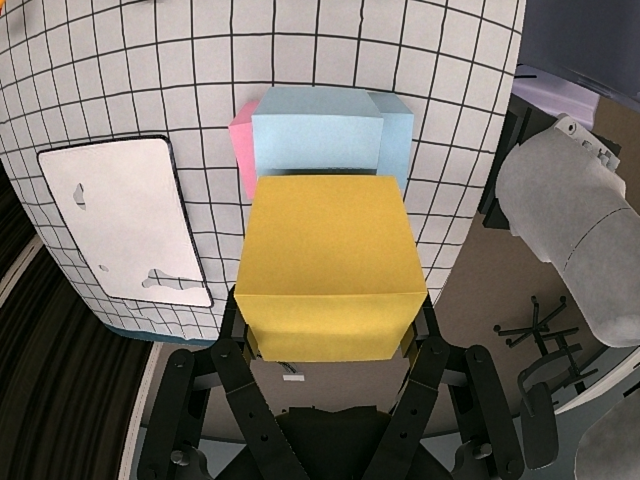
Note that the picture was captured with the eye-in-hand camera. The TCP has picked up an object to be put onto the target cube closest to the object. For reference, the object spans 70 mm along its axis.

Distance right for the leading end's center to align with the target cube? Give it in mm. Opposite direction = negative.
-5.0
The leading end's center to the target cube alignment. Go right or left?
left
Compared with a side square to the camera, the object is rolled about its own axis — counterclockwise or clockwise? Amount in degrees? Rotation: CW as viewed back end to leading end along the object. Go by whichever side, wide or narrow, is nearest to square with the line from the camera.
clockwise, 2°
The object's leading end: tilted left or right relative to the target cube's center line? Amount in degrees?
0°
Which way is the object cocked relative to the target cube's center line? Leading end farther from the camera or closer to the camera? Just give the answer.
closer
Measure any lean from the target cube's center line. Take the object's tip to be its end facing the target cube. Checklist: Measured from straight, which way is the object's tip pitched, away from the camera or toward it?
The tip is pitched 7° toward the camera.
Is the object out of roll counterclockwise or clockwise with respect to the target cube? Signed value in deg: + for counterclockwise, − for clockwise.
2
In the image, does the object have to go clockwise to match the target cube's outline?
Yes.
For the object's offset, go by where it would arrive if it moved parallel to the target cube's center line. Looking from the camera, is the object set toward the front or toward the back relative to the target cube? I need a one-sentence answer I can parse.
It is set toward the back.
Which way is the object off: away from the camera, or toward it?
away
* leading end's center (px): (326, 223)
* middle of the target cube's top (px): (316, 173)
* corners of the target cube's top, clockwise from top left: (250, 114), (385, 118), (369, 224), (259, 222)
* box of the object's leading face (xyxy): [258, 175, 395, 260]
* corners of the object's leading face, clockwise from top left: (258, 175), (395, 175), (377, 260), (273, 260)
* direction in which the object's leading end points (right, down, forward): [-0.01, -0.75, 0.67]
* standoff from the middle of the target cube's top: 14.0 mm
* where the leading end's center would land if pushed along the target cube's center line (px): (325, 209)
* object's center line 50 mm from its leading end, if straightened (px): (329, 290)
